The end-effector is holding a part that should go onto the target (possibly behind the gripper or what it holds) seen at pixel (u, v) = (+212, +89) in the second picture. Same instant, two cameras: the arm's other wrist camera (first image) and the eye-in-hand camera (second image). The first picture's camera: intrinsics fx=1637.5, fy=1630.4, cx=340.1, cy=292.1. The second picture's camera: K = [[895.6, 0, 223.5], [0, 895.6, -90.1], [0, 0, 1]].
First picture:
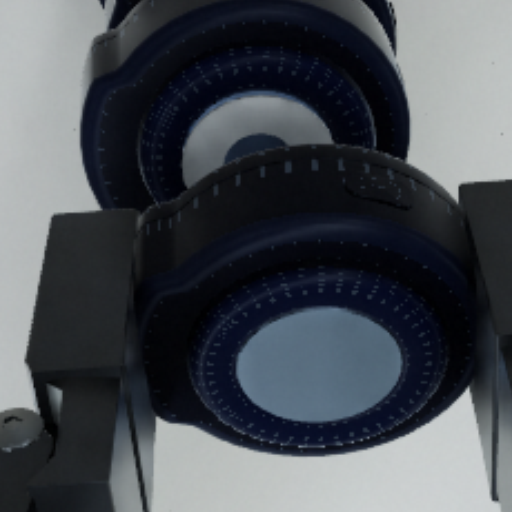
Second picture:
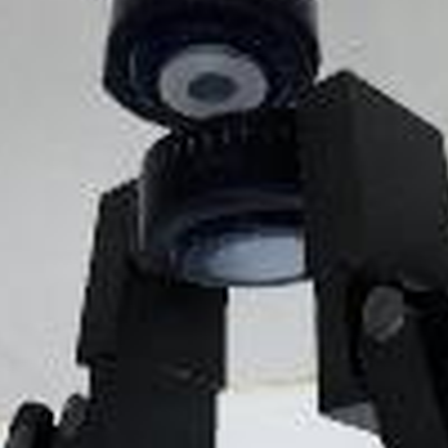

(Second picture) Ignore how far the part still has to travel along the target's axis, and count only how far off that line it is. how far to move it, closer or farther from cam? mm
closer, 1.7 mm

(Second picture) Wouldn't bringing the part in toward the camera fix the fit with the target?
Yes

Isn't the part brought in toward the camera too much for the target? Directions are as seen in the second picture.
No

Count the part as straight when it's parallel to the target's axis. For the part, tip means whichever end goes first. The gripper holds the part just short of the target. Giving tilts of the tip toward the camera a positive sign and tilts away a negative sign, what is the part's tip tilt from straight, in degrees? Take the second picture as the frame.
+8°

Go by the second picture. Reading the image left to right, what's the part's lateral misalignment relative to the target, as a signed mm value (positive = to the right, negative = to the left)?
+5.4 mm

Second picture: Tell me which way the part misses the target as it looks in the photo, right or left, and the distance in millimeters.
Right, 5.4 millimeters

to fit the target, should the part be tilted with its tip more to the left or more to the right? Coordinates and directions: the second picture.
right
